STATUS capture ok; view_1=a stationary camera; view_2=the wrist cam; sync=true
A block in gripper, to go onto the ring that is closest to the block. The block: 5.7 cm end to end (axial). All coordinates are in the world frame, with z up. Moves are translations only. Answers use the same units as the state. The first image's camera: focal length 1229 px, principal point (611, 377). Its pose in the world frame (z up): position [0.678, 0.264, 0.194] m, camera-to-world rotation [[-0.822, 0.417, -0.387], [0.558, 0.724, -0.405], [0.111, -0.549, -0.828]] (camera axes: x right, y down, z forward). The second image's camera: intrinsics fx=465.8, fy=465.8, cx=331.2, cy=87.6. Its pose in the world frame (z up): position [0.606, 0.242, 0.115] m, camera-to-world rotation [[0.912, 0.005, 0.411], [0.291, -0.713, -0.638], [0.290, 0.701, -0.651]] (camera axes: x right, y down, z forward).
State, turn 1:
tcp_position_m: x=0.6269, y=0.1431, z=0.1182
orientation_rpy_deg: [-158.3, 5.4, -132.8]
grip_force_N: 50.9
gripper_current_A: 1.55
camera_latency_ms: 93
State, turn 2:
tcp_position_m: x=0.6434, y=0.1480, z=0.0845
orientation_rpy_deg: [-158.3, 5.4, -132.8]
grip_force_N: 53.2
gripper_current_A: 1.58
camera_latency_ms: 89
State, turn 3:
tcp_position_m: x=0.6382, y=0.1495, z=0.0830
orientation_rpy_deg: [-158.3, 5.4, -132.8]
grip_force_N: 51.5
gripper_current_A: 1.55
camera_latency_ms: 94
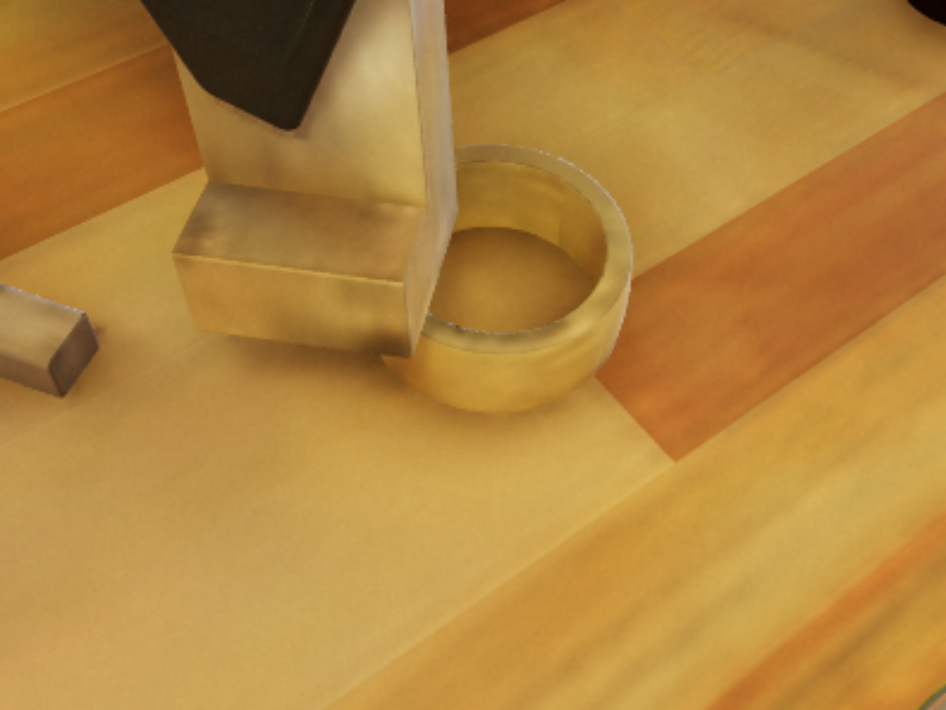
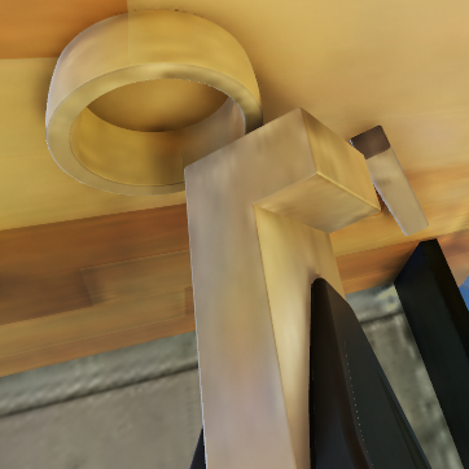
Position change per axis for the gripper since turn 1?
x=0.0113, y=0.0064, z=-0.0352

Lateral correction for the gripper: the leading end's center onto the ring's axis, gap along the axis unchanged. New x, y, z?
x=0.6138, y=0.1537, z=0.0830
